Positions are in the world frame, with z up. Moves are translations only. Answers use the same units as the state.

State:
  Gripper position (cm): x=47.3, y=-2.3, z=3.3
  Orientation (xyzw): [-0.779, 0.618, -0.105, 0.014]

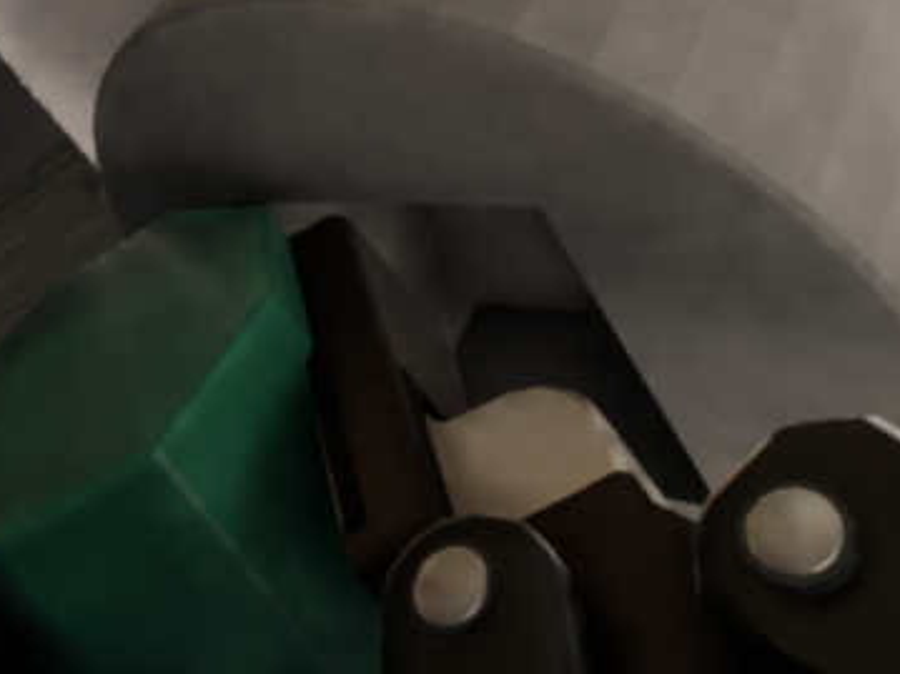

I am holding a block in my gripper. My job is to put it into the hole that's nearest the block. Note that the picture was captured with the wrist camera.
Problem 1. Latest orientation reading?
[-0.779, 0.618, -0.105, 0.014]
